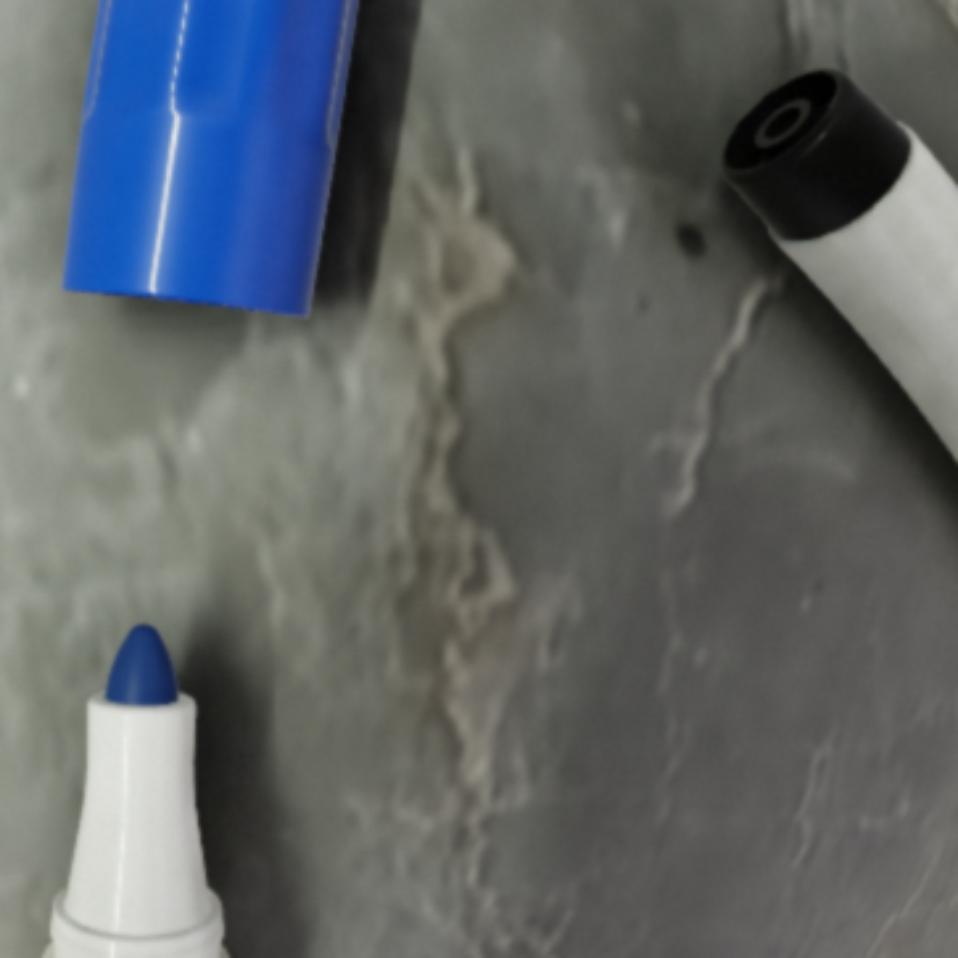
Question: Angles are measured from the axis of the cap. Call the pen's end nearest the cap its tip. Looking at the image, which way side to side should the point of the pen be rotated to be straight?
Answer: Right
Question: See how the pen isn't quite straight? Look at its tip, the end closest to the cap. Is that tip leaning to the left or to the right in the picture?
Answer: Left
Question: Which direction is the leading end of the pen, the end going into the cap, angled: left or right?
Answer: left
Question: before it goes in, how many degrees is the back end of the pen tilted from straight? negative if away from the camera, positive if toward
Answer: +12.7°
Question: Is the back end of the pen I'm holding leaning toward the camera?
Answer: Yes.
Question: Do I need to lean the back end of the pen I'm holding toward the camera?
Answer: No.
